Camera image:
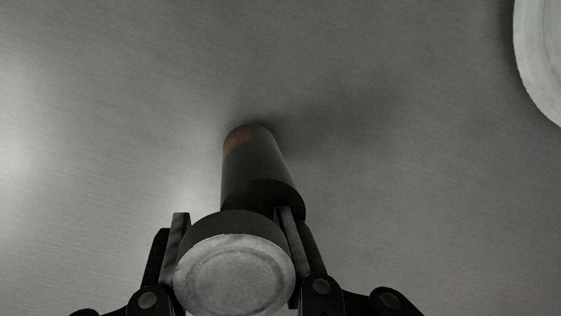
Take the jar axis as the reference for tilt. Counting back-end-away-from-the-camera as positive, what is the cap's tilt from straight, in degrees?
3 degrees
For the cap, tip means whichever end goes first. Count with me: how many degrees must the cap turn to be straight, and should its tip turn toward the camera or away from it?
3 degrees, away from the camera.
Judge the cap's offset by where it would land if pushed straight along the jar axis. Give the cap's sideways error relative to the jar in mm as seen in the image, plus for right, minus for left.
-13.8 mm
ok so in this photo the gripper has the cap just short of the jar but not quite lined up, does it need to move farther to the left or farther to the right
farther to the right
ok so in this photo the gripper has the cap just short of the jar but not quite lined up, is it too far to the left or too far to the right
too far to the left
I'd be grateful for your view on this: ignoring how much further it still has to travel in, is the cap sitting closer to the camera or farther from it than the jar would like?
closer
